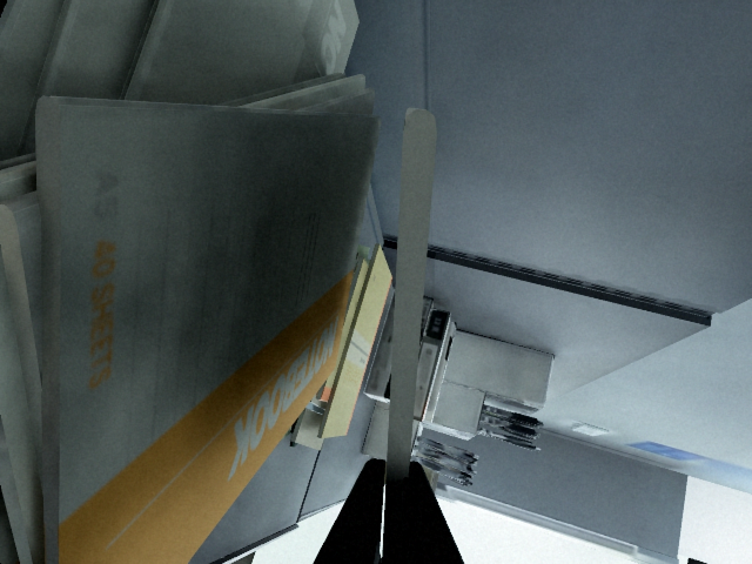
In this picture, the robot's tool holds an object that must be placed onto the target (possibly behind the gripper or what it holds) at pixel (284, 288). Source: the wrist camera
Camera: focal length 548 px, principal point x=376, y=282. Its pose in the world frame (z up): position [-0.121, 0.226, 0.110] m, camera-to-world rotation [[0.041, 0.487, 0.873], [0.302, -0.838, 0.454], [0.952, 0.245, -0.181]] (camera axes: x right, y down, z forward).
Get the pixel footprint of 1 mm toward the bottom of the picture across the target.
2.9
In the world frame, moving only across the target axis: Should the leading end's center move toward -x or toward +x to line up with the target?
-x
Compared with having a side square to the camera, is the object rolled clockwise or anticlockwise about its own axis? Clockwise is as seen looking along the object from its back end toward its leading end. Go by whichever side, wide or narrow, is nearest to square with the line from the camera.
Anticlockwise
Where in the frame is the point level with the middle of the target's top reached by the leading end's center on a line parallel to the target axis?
x=289, y=289
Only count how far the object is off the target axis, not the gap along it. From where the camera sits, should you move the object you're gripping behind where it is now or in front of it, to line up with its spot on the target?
In front
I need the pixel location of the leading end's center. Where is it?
x=395, y=318
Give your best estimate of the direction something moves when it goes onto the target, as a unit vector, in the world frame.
[0.00, 0.00, -1.00]
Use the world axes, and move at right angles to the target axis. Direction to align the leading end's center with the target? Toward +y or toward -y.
-y
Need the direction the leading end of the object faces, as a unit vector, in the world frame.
[-0.03, -0.24, -0.97]
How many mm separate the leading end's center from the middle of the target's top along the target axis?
39 mm
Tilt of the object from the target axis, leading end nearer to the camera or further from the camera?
Nearer
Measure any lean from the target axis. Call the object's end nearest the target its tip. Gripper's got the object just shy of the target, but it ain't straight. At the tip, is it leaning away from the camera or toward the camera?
Toward
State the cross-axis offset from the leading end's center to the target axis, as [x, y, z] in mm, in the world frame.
[-5.2, -2.4, 0.0]
